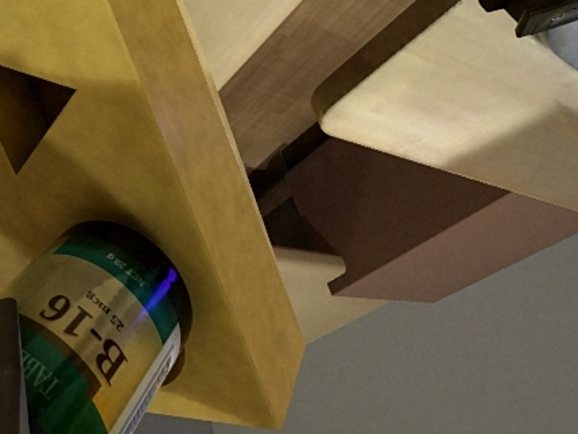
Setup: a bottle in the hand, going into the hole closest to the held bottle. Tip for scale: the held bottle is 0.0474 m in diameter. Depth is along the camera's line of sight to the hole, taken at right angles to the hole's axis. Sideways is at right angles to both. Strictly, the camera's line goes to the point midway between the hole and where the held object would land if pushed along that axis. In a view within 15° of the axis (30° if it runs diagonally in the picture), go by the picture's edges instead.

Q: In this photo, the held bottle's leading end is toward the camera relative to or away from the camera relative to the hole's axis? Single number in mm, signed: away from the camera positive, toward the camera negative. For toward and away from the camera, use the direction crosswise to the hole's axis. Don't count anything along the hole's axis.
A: -19.3
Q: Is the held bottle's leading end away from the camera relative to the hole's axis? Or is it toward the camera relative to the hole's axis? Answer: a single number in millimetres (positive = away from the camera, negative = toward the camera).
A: -19.3
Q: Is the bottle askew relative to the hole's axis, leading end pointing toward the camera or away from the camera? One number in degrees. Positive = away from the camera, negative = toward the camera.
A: 1
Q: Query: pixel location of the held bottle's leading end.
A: [123, 285]
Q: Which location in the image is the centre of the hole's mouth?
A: [115, 326]
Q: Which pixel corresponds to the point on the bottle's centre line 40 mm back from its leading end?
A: [40, 387]
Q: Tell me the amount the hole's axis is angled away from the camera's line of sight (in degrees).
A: 54 deg
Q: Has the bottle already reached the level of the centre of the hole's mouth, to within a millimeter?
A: yes
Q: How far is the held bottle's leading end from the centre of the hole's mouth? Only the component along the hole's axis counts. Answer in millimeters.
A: 0.9 mm
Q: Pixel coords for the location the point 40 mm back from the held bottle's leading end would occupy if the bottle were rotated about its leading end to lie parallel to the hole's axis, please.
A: [43, 392]
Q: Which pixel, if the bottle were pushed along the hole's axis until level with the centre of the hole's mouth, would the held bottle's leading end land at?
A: [125, 283]
